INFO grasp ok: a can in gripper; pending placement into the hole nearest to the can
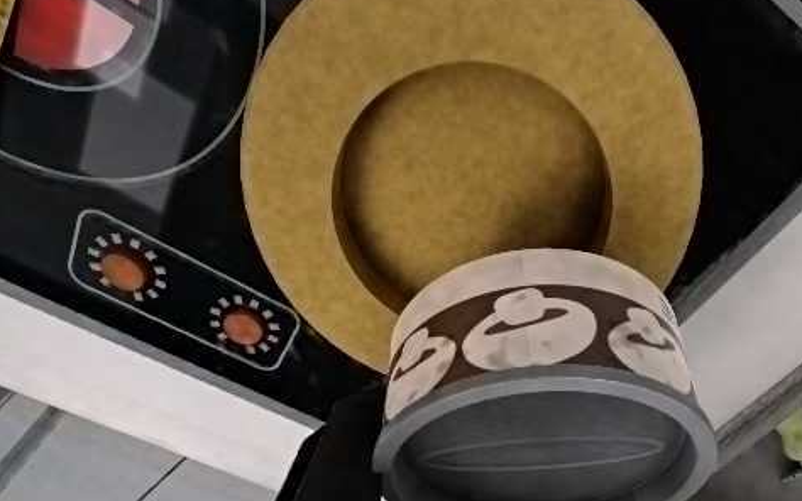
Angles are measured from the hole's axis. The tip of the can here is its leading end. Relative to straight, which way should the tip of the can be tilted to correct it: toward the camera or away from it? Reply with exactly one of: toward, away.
away

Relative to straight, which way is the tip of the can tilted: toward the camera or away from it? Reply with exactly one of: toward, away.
toward

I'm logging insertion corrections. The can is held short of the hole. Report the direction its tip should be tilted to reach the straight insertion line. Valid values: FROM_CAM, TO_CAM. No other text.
FROM_CAM

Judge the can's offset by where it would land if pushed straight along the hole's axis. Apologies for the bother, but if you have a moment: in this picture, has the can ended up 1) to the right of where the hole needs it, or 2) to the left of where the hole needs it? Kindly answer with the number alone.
1

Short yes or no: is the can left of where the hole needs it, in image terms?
No

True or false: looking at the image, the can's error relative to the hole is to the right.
True

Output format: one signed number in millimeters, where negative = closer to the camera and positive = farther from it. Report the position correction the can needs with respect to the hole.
-22.6

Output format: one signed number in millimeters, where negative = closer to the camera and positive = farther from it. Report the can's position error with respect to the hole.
22.6

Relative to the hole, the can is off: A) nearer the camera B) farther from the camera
B
